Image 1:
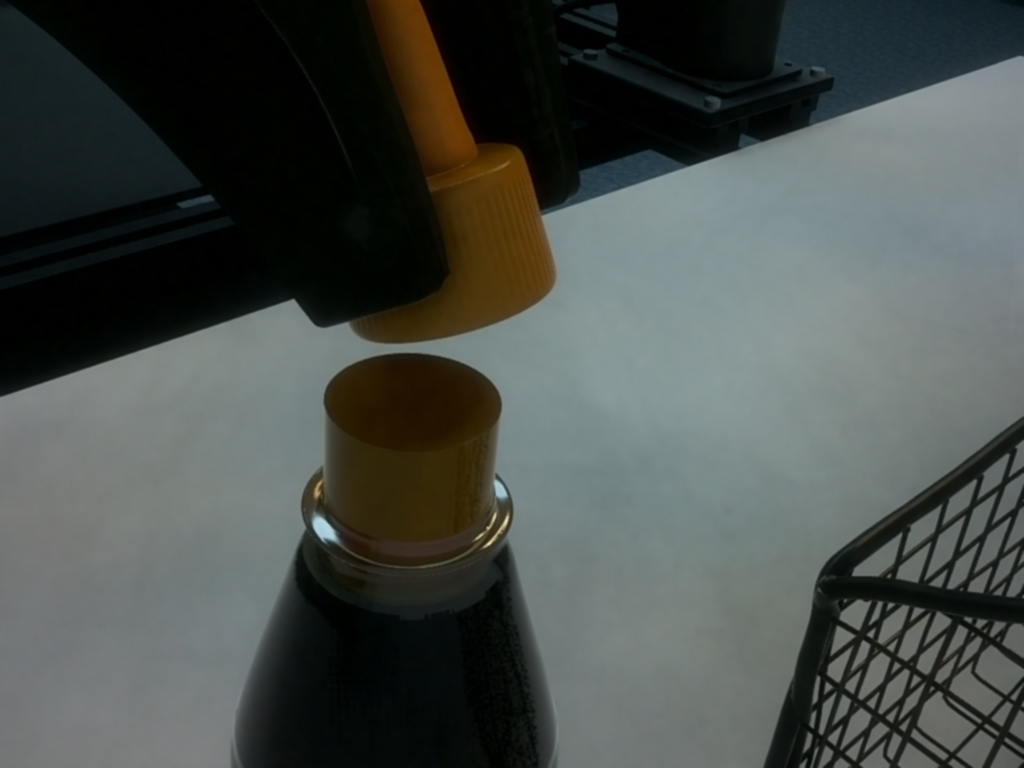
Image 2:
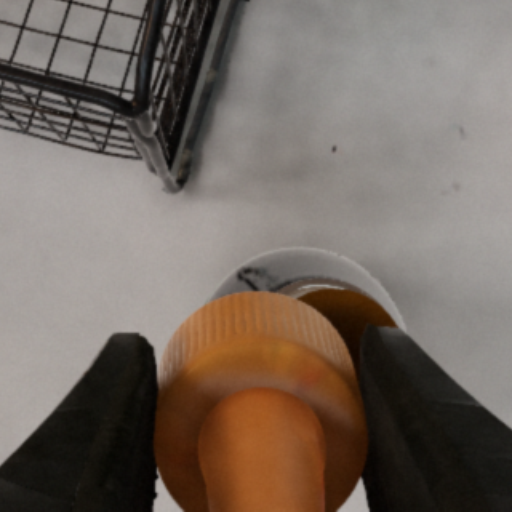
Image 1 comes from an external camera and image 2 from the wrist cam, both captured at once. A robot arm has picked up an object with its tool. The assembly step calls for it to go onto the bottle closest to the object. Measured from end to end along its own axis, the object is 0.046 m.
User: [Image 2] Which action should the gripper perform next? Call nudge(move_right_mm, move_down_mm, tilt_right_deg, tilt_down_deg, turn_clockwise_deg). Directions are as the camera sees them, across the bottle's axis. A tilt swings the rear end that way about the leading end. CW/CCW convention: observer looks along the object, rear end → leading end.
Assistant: nudge(14.0, -3.2, 0, -21, 0)
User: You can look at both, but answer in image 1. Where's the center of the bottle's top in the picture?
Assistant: (413, 399)
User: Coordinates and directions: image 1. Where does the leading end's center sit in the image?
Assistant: (453, 301)
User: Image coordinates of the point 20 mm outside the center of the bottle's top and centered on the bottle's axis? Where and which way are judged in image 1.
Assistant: (419, 274)
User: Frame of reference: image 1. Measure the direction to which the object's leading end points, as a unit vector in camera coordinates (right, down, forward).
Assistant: [0.22, 0.90, 0.37]
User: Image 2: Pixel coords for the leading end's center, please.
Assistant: (255, 384)
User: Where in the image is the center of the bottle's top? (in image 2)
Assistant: (335, 362)
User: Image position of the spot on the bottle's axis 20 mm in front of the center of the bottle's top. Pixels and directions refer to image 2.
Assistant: (352, 365)
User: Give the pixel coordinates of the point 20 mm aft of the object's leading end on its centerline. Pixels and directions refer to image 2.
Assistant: (261, 445)
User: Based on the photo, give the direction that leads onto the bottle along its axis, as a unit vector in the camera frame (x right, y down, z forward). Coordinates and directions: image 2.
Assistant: [0.00, 0.22, 0.98]
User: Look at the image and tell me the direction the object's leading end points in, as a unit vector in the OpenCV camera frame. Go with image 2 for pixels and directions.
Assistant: [-0.01, -0.14, 0.99]
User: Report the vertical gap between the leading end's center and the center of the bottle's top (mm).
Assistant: 8.7
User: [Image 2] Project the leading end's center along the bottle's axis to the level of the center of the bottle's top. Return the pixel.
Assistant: (254, 381)
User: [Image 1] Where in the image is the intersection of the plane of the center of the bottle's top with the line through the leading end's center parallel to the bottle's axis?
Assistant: (450, 352)
